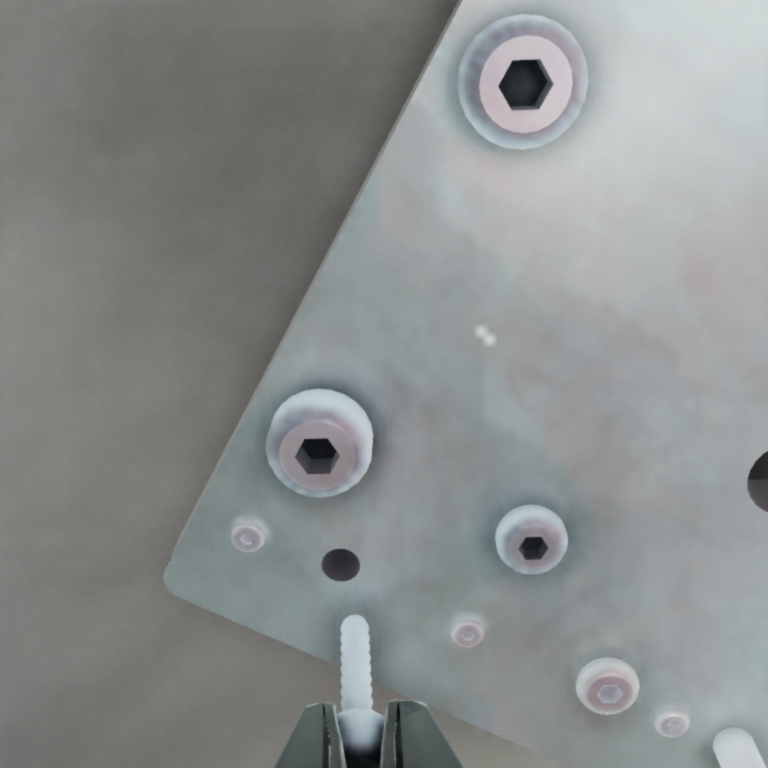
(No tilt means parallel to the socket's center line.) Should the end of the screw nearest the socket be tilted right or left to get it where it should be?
right
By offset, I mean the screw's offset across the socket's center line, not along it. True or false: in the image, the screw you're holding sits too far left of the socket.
False
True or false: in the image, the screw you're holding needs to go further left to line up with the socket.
True
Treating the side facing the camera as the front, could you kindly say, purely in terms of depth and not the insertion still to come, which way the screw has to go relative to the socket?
Toward the front
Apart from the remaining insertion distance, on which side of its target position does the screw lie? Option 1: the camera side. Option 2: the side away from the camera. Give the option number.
2
